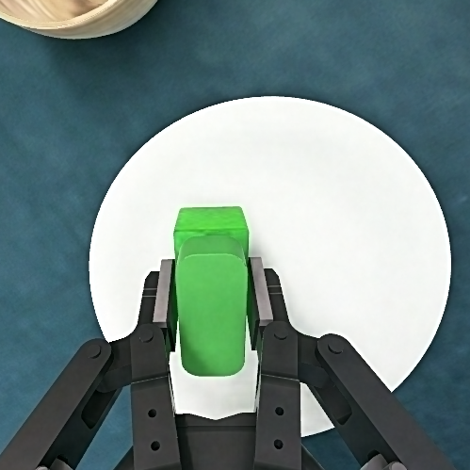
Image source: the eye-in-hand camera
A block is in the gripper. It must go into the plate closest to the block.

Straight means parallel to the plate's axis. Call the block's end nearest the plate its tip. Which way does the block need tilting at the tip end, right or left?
Right
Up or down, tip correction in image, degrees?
Down 12.6°
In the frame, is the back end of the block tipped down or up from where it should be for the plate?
down
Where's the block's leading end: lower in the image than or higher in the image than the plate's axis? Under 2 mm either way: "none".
Higher
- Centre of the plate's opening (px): [253, 289]
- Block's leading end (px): [211, 262]
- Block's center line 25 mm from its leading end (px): [211, 284]
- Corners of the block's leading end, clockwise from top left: [179, 206], [242, 205], [239, 311], [185, 311]
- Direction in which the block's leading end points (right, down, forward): [0.02, -0.44, 0.90]
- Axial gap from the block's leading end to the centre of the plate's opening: 11.1 mm
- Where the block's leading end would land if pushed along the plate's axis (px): [214, 259]
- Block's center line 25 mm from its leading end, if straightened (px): [203, 273]
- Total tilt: 15.6 degrees
